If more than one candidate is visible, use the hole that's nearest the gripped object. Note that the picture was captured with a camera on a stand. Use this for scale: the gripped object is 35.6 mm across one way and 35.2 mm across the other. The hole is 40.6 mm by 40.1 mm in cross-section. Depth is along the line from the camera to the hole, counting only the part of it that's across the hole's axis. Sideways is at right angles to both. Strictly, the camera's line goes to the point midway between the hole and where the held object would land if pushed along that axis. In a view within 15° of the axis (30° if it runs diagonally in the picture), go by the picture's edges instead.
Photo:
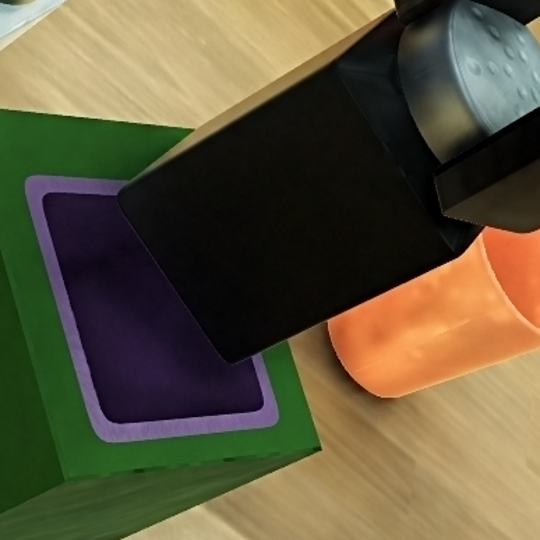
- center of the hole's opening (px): (157, 304)
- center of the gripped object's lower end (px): (214, 243)
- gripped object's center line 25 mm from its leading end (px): (318, 185)
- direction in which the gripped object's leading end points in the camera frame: [-0.71, 0.36, 0.60]
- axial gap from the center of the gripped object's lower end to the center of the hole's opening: 5 mm
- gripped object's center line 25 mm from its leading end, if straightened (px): (318, 183)
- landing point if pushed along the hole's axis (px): (194, 254)
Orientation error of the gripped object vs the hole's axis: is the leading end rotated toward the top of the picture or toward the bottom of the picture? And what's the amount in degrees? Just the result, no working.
1° up
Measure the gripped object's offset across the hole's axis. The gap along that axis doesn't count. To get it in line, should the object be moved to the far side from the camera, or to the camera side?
To the camera side, 16 mm.
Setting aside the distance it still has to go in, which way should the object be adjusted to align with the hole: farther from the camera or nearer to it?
Nearer
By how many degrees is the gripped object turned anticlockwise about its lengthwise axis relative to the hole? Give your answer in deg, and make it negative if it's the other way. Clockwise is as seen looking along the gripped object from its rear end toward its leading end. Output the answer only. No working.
28
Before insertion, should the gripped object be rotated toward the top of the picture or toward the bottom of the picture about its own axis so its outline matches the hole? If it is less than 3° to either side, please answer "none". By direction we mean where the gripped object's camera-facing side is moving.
up
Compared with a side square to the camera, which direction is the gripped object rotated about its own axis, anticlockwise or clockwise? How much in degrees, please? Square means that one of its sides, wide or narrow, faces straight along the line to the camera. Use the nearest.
8° anticlockwise
